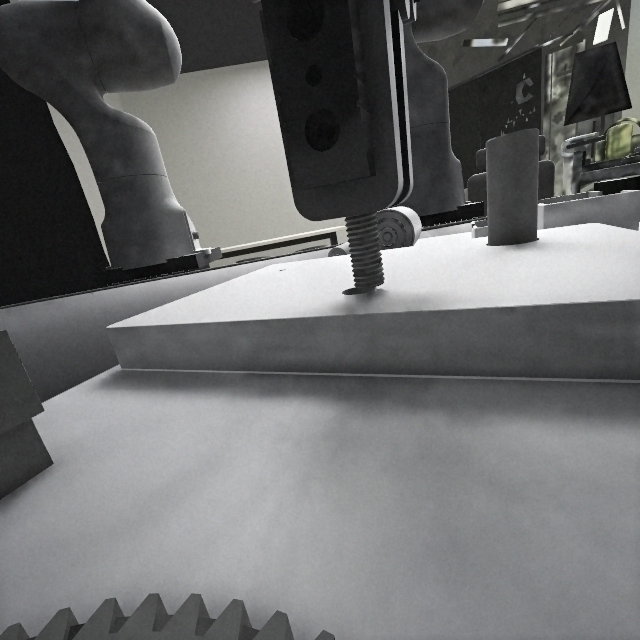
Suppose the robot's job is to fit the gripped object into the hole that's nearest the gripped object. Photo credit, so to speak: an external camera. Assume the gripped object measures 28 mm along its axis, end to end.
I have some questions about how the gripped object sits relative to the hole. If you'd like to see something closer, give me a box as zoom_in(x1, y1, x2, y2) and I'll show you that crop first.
zoom_in(300, 200, 420, 320)
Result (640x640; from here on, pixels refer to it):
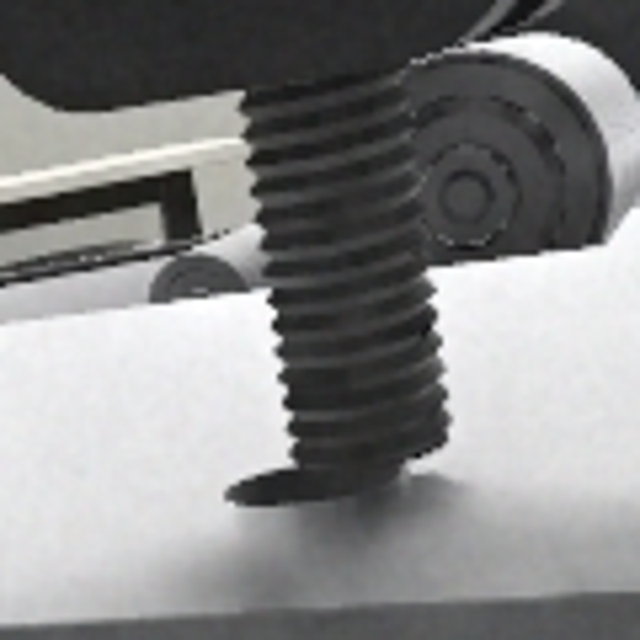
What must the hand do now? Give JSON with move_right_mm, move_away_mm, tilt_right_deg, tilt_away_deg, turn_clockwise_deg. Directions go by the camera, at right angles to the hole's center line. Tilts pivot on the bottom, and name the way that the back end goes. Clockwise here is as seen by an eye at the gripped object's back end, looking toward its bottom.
{"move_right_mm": -3.1, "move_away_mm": 3.2, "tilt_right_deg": 0, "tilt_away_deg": 4, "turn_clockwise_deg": 0}
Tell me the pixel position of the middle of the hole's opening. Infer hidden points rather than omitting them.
(311, 480)
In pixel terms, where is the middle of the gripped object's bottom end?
(370, 448)
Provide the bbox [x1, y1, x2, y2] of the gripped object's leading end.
[289, 423, 454, 475]
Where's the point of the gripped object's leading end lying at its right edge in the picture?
(454, 435)
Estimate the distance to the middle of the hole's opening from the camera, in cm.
8.9 cm
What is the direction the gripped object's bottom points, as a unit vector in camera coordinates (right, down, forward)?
[0.18, 0.92, 0.36]
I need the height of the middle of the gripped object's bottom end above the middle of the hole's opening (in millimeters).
1.8
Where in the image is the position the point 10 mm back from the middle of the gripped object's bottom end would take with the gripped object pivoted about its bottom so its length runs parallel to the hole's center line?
(343, 238)
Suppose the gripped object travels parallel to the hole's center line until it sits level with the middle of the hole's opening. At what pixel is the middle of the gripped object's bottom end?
(375, 485)
